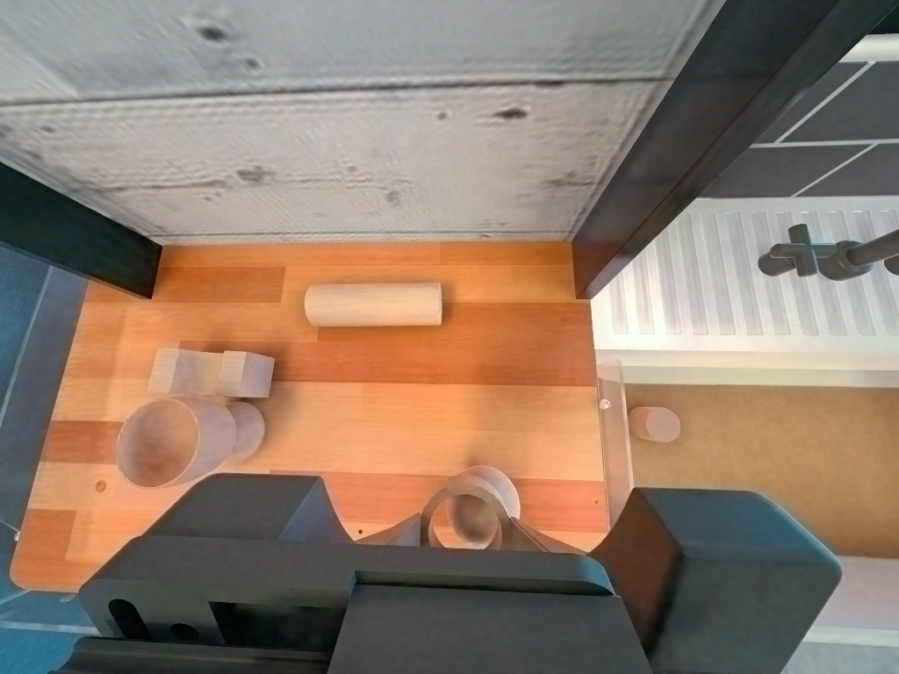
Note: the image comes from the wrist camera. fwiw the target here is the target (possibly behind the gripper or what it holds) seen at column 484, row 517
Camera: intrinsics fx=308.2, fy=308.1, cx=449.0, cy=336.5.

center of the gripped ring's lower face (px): [464, 518]
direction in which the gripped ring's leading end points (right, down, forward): [0.05, 0.17, 0.99]

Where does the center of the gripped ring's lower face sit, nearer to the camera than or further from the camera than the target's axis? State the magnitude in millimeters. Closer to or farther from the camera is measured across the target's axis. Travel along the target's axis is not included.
nearer, 1.0 mm

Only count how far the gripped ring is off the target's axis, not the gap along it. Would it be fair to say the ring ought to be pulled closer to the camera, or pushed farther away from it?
pushed
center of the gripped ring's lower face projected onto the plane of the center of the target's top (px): [464, 516]
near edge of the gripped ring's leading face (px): [462, 474]
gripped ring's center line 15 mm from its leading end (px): [465, 533]

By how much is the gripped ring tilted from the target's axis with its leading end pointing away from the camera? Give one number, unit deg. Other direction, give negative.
-2
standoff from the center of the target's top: 3.1 mm

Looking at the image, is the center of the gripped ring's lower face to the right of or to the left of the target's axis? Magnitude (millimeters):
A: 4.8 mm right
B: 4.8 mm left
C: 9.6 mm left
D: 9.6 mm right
C

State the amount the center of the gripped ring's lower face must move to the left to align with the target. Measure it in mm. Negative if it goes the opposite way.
-9.6
